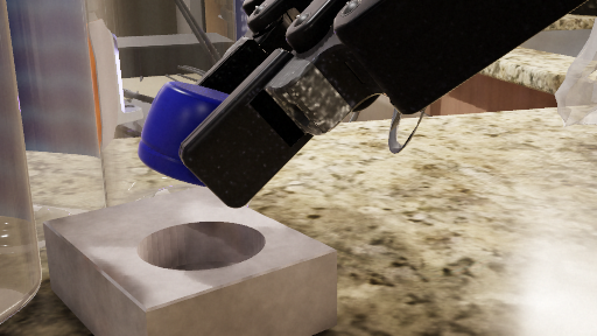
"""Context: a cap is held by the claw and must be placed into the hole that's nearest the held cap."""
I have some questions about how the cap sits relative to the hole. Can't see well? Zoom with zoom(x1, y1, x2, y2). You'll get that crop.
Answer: zoom(40, 50, 310, 320)
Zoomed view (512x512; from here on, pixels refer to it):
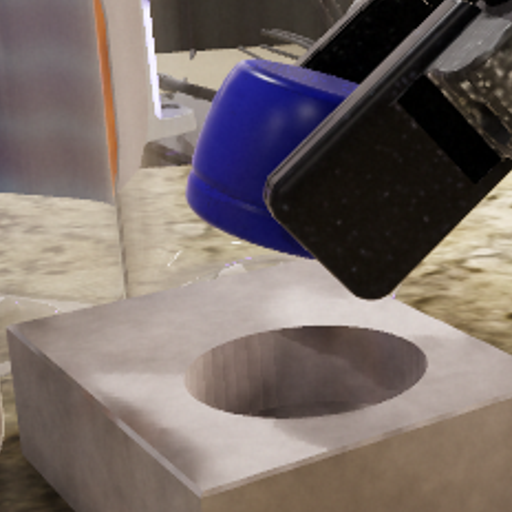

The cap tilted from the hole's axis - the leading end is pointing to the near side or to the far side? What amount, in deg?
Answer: 3° to the near side

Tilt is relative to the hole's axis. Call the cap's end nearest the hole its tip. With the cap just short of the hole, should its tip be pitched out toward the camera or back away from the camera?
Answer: Back away from the camera

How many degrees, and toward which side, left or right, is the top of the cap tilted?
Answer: 18 degrees, right

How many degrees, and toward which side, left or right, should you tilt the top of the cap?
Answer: 18 degrees, left

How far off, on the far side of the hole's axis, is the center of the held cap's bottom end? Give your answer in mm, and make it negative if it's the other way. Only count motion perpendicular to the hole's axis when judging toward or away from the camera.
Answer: -0.7
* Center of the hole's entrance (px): (306, 367)
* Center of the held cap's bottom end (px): (286, 231)
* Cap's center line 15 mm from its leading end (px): (313, 132)
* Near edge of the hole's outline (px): (310, 417)
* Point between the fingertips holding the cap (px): (292, 216)
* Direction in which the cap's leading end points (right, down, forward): [-0.28, 0.94, 0.18]
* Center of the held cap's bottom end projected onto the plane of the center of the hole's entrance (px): (295, 370)
